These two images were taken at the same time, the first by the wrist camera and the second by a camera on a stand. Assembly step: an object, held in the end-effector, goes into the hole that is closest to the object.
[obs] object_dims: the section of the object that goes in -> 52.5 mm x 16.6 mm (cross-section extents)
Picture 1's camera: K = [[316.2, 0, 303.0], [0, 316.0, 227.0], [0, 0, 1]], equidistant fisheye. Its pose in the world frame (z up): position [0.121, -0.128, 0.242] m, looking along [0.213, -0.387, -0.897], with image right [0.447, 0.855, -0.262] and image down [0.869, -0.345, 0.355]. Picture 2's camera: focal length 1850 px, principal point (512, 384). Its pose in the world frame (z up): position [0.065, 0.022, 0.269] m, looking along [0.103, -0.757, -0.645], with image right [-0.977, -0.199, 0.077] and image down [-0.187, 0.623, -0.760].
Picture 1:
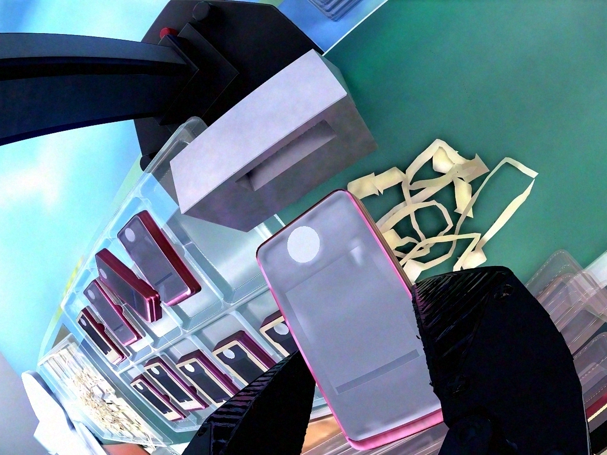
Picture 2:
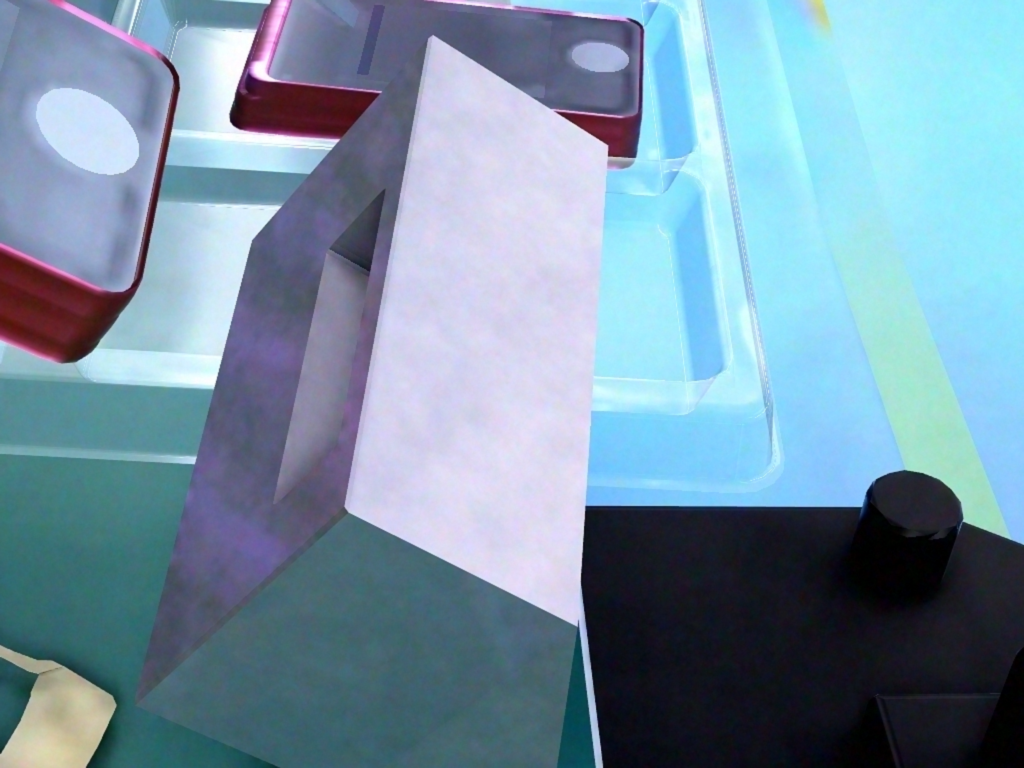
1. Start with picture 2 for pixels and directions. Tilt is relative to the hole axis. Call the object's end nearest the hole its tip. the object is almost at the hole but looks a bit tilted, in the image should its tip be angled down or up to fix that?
its tip should be angled down.

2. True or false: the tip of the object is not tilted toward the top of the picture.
False

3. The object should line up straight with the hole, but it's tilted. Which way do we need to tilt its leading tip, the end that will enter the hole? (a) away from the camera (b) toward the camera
b

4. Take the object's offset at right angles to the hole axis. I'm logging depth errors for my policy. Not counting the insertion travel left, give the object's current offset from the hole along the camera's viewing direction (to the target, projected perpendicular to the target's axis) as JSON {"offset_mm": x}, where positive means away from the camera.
{"offset_mm": 6.0}

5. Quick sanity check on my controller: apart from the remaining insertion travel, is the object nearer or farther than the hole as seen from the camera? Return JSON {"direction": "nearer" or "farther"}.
{"direction": "farther"}

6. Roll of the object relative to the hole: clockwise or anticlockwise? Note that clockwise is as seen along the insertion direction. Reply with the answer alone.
anticlockwise

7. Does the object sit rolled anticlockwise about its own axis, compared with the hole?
yes
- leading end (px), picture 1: (303, 221)
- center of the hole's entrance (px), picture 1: (285, 158)
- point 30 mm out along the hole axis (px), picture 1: (310, 208)
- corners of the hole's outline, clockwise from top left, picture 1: (234, 182), (324, 118), (337, 135), (254, 191)
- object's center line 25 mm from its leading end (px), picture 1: (328, 268)
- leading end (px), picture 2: (138, 214)
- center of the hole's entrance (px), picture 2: (331, 339)
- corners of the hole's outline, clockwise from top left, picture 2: (386, 185), (337, 445), (271, 508), (327, 249)
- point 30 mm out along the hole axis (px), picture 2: (151, 241)
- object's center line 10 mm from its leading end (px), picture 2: (74, 183)
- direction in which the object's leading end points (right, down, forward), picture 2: [0.82, 0.39, 0.42]
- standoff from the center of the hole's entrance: 32.2 mm
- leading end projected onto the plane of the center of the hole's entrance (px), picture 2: (329, 318)
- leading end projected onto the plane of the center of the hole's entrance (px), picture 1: (278, 166)

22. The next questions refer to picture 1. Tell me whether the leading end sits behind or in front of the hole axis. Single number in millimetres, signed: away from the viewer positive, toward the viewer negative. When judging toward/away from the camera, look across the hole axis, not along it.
4.0

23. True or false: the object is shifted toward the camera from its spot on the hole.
False

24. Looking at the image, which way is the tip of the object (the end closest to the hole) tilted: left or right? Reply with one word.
left

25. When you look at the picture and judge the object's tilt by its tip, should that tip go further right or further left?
The tip should go further right.
